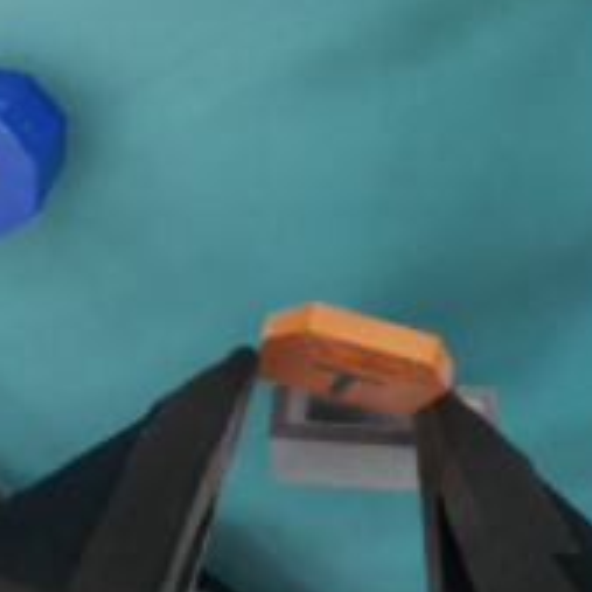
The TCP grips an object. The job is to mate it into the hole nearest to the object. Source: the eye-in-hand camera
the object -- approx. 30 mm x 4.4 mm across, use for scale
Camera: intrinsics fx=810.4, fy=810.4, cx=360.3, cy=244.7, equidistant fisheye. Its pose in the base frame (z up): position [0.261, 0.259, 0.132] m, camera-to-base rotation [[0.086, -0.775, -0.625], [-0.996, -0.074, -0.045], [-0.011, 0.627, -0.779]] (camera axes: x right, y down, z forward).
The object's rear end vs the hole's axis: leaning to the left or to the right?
right

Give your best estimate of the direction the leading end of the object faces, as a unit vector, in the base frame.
[-0.85, 0.09, -0.52]

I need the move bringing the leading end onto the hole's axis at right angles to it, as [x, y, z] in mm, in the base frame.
[-1.2, -11.0, 2.7]

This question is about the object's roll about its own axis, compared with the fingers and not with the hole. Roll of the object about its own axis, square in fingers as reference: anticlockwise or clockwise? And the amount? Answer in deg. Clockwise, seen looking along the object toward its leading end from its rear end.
clockwise, 7°

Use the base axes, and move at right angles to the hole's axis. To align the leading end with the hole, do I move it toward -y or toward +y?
-y

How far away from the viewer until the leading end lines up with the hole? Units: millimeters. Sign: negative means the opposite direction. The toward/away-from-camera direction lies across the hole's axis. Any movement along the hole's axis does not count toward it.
-0.7

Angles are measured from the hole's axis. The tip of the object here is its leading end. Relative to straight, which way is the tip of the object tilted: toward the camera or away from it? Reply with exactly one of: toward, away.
away

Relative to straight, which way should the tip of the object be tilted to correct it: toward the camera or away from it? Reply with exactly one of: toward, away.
toward

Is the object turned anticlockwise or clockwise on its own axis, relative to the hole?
clockwise

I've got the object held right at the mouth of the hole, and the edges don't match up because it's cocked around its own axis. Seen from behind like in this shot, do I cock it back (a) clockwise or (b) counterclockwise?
b

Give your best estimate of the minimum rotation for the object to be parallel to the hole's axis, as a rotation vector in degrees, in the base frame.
[-2, 8, 5]
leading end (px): (332, 387)
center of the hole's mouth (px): (385, 412)
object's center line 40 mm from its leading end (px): (364, 345)
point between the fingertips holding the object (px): (339, 376)
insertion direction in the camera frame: [-0.07, 0.46, 0.89]
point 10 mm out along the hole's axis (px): (391, 398)
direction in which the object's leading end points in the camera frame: [-0.15, 0.32, 0.93]
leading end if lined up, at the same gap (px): (388, 405)
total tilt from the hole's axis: 9°
